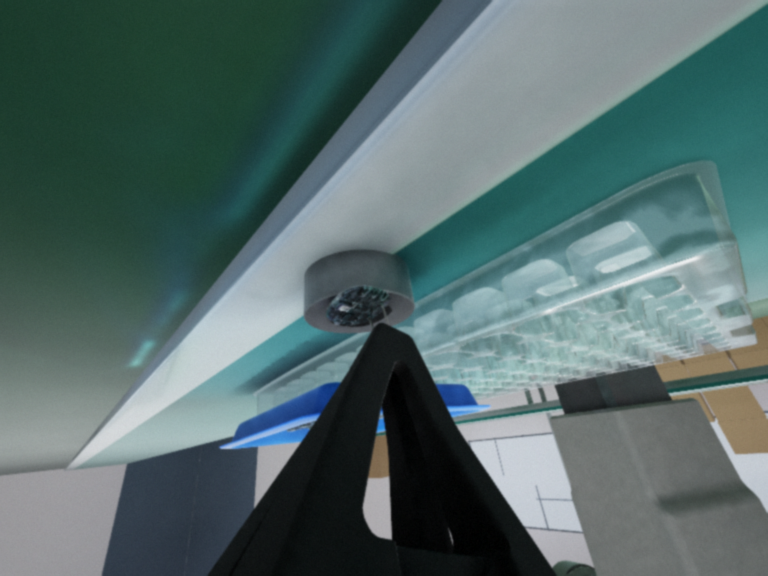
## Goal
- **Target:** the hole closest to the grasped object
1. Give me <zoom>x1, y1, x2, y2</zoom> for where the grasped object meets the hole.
<zoom>270, 200, 420, 350</zoom>
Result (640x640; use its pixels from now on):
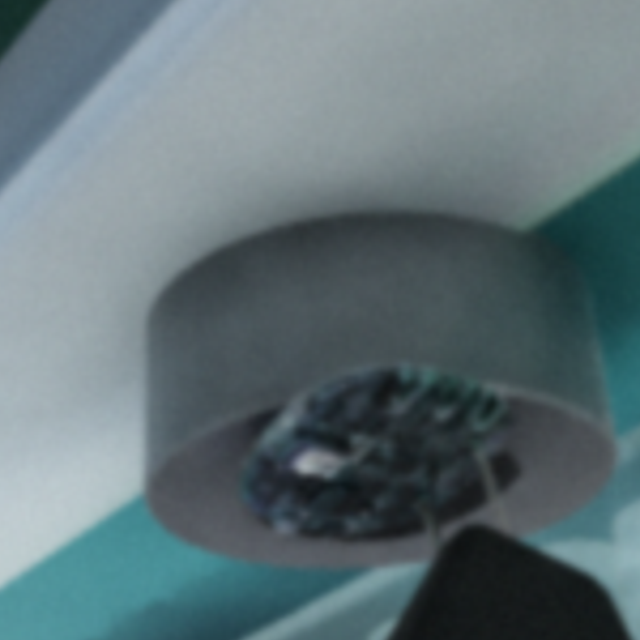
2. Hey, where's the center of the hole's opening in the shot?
(385, 492)
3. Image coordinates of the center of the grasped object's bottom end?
(374, 449)
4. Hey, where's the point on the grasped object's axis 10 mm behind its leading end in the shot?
(393, 551)
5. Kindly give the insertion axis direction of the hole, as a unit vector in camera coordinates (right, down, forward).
[-0.11, -0.89, 0.44]
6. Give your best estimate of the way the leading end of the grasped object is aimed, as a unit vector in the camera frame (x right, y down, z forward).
[-0.20, -0.80, 0.56]
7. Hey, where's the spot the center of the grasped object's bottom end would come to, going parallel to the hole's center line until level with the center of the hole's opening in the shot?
(372, 427)
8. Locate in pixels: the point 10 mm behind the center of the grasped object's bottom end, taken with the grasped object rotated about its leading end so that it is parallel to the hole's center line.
(383, 559)
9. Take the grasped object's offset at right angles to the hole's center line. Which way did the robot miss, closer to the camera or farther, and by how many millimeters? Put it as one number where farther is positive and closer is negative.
-15 mm
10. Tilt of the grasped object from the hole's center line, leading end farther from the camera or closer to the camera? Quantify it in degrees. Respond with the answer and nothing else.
8.3° farther
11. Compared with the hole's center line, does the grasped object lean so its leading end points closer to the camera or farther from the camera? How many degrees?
8.3° farther
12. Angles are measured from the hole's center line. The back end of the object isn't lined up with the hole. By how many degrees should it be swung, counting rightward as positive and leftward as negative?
-4.9°
